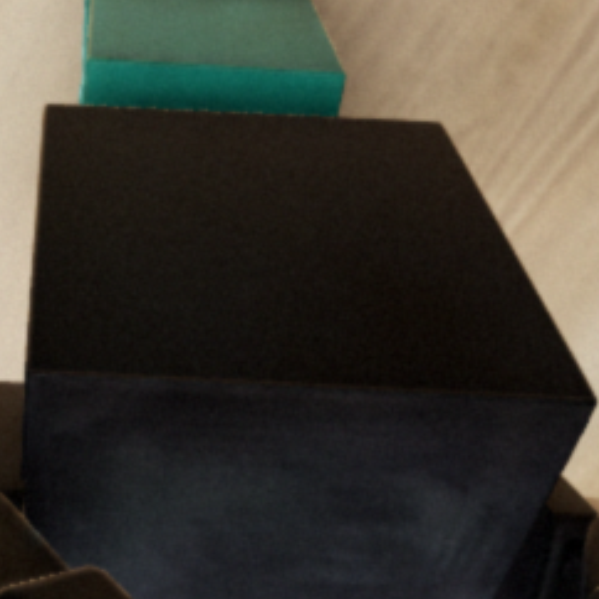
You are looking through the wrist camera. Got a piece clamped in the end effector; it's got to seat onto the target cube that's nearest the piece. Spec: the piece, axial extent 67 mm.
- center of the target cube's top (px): (199, 186)
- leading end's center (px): (214, 272)
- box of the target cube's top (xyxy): [70, 56, 350, 298]
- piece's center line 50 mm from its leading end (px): (246, 473)
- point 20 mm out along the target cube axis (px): (207, 244)
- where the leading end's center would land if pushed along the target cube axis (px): (211, 256)
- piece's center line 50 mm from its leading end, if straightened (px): (239, 459)
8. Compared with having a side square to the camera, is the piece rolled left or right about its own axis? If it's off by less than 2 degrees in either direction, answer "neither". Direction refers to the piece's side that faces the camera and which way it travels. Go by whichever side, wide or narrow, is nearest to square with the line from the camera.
right
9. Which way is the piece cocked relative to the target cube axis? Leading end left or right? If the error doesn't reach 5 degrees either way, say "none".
none
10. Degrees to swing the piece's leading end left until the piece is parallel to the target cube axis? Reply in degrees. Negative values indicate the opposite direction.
-0.9
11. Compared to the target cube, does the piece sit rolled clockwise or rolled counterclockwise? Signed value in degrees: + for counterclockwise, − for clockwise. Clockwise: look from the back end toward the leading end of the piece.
-0.1
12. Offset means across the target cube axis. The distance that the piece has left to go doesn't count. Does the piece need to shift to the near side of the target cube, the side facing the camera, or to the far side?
near
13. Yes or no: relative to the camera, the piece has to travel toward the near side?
Yes
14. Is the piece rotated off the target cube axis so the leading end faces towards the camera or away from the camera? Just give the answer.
towards
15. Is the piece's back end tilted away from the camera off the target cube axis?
yes
